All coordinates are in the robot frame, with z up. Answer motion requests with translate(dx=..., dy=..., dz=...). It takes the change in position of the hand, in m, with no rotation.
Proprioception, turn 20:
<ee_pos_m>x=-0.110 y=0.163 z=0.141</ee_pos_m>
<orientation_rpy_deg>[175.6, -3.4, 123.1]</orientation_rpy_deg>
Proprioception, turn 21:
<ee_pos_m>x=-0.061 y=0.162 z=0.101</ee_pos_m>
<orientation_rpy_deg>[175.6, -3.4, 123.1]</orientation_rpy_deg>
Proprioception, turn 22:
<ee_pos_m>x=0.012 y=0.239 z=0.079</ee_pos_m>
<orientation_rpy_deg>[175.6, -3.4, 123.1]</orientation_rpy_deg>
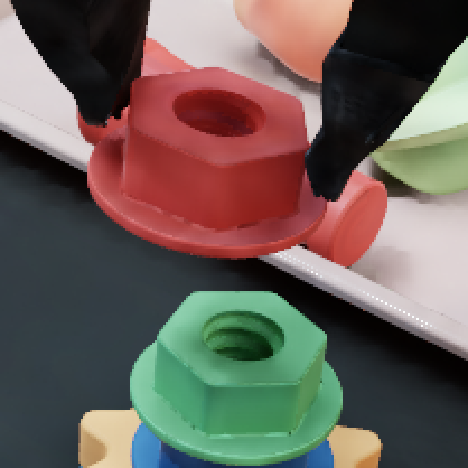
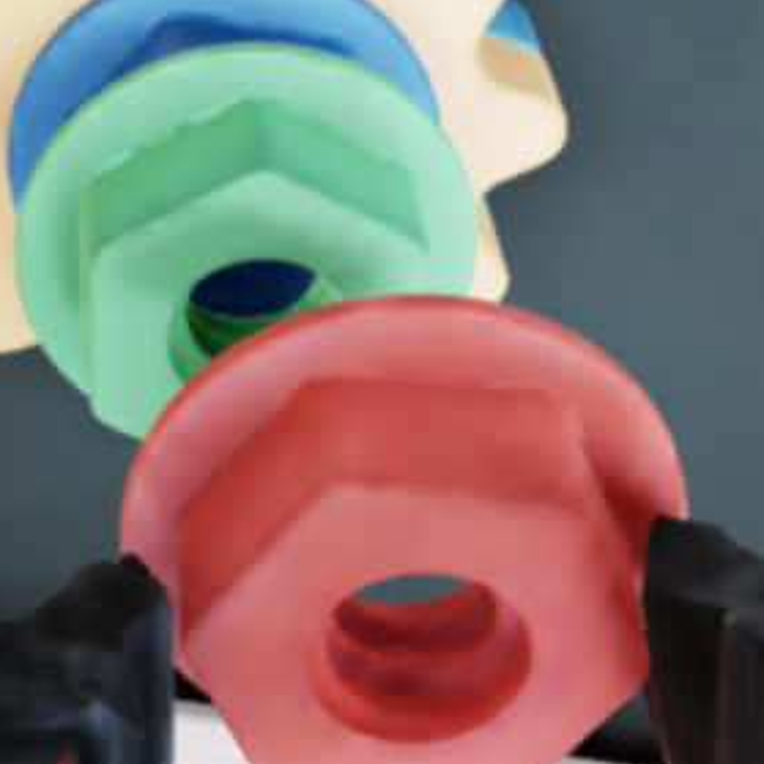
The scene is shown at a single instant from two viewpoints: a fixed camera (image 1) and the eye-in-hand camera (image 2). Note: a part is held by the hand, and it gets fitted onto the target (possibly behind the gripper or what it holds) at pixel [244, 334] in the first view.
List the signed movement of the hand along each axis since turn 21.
x=0.073 y=0.077 z=-0.022

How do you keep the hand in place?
translate(dx=0.000, dy=0.000, dz=0.000)

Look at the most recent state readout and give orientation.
[175.6, -3.4, 123.1]

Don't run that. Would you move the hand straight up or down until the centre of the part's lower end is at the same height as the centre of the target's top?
translate(dx=0.000, dy=0.000, dz=-0.026)
